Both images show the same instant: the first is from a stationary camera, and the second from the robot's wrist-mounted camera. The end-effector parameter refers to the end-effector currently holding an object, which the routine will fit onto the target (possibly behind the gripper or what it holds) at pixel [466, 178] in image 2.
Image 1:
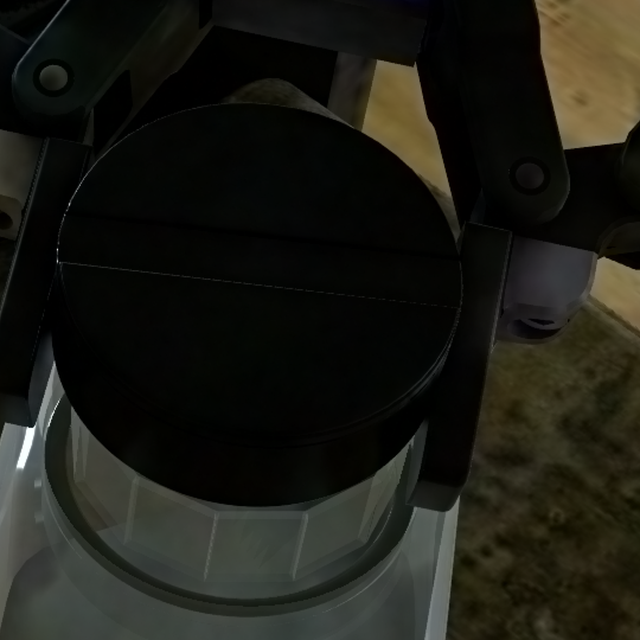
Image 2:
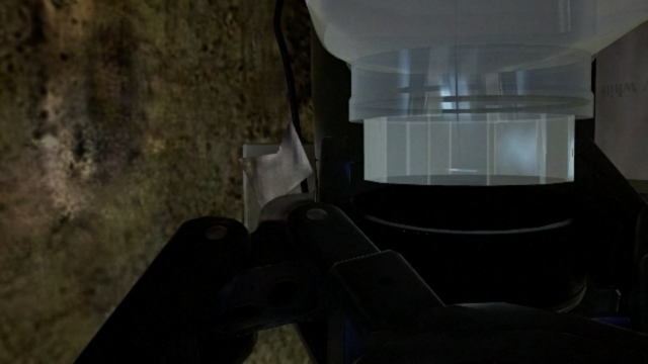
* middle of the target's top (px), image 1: (246, 384)
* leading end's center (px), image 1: (247, 337)
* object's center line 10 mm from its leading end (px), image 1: (254, 298)
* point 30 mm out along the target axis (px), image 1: (273, 239)
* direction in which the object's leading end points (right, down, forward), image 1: [-0.12, 0.56, 0.82]
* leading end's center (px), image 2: (464, 202)
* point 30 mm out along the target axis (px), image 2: (465, 301)
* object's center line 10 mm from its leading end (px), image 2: (463, 243)
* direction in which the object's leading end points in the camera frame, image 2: [-0.02, -0.98, -0.19]
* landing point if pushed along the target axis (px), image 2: (464, 179)
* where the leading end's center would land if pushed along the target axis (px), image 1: (242, 362)
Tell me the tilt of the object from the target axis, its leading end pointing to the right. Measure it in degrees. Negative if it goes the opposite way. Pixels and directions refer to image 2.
1
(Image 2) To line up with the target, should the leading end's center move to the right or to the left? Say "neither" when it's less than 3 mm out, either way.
neither
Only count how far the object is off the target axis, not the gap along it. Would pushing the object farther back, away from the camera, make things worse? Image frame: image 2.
No
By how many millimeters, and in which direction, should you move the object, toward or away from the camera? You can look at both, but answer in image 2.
4.1 mm away from the camera
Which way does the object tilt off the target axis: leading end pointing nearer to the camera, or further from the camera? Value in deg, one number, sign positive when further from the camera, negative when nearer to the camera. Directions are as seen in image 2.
-8
